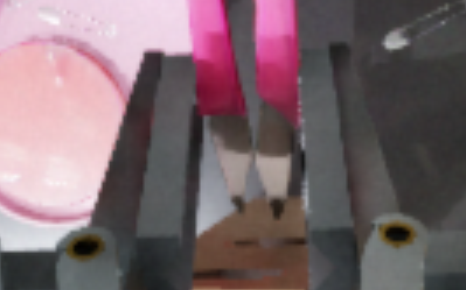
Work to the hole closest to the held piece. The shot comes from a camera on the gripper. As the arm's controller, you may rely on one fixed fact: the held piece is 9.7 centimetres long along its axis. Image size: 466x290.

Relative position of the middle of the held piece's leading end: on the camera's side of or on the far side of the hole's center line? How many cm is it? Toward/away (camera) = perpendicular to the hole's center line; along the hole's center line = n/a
Unclear from this view: probably between 0.10 cm to the camera's side and 1.30 cm to the far side. A closer look or another angle would help.

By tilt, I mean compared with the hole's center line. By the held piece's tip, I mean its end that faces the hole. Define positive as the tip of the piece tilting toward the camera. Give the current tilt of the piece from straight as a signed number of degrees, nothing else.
-26

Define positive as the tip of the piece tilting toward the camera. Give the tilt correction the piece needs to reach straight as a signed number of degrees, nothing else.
26

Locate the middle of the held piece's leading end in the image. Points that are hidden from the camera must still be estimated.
[260, 221]

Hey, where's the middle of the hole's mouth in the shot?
[270, 242]

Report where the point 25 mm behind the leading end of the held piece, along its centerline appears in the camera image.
[252, 141]

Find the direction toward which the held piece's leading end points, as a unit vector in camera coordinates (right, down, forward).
[0.03, 0.77, 0.64]

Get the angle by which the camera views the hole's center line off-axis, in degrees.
74

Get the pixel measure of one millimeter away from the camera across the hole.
1.0

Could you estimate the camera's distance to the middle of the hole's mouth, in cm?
21.7 cm

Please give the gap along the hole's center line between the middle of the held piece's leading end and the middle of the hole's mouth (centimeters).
0.55

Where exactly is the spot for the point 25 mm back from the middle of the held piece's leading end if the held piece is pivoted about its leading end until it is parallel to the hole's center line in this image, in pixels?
[251, 124]

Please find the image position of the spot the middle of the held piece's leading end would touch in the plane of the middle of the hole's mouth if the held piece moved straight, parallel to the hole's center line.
[262, 241]
